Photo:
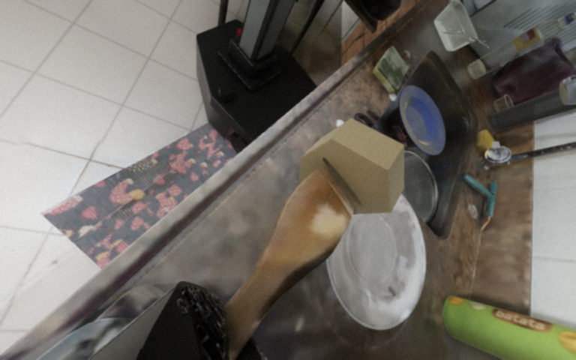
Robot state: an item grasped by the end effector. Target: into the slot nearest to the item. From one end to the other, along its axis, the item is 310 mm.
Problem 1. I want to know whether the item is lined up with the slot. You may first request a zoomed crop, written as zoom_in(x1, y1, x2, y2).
zoom_in(120, 50, 430, 360)
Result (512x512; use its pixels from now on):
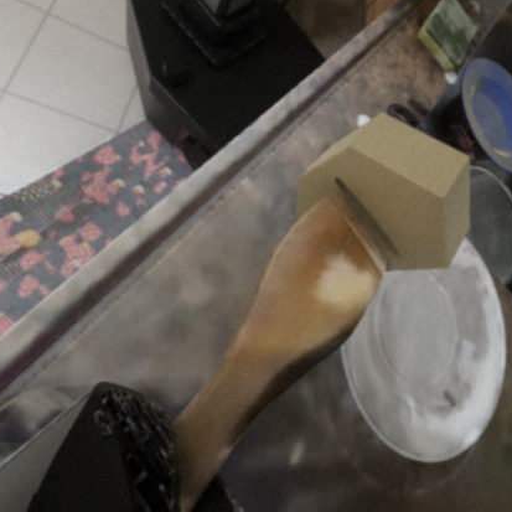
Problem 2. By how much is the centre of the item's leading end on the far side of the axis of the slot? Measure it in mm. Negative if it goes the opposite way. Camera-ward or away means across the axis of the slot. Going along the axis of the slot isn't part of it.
1.8
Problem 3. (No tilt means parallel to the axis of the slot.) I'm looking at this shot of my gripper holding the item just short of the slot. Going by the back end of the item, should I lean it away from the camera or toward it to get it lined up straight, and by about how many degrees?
Away from the camera, 16°
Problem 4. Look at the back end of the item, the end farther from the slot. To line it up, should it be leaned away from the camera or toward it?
Away
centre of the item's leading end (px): (360, 226)
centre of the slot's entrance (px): (368, 218)
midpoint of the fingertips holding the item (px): (173, 449)
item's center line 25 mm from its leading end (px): (343, 249)
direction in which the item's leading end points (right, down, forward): [0.56, -0.48, 0.68]
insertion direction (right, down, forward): [0.63, -0.63, 0.45]
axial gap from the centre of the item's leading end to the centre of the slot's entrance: 6.9 mm
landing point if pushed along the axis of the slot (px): (366, 219)
